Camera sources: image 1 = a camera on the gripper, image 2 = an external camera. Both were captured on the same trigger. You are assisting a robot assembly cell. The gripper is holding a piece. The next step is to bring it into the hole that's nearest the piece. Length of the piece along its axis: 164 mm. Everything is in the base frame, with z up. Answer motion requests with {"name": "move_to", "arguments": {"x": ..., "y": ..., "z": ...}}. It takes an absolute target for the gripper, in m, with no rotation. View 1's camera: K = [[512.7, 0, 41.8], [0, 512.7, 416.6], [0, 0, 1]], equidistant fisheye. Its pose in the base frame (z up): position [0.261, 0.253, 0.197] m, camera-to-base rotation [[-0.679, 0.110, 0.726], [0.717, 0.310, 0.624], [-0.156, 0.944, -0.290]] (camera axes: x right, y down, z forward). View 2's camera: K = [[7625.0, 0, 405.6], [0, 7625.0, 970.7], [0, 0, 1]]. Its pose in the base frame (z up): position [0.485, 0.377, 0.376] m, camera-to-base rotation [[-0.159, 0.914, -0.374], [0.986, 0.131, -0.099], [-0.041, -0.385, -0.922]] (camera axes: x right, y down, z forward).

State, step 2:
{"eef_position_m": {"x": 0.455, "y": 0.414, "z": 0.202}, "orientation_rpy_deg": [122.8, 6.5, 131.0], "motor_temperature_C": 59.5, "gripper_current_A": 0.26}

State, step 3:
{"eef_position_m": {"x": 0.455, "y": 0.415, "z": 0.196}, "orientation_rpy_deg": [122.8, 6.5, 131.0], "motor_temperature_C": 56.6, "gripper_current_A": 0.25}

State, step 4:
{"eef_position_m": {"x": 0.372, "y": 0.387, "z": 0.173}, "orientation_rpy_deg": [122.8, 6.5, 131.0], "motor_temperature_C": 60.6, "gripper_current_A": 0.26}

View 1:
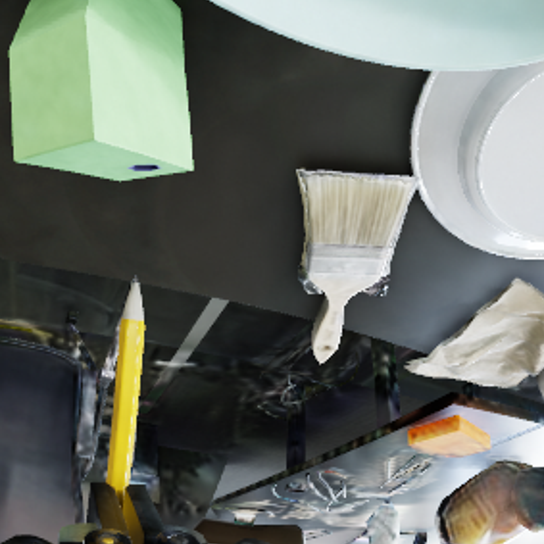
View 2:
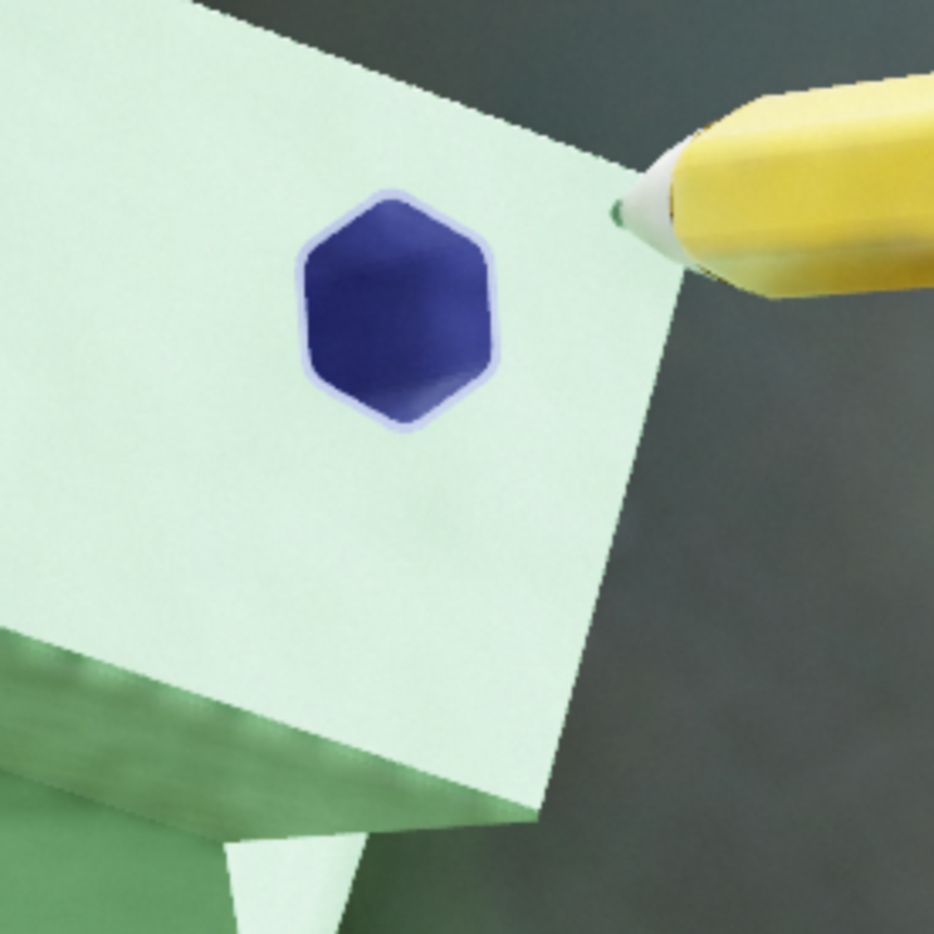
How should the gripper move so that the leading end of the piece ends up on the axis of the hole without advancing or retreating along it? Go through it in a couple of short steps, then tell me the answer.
Now at {"x": 0.372, "y": 0.387, "z": 0.173}
Move by {"x": -0.001, "y": 0.005, "z": -0.003}
x: 0.372 - 0.001 = 0.371
y: 0.387 + 0.005 = 0.392
z: 0.173 - 0.003 = 0.170
=> {"name": "move_to", "arguments": {"x": 0.371, "y": 0.392, "z": 0.170}}
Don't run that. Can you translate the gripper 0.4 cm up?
{"name": "move_to", "arguments": {"x": 0.372, "y": 0.387, "z": 0.177}}
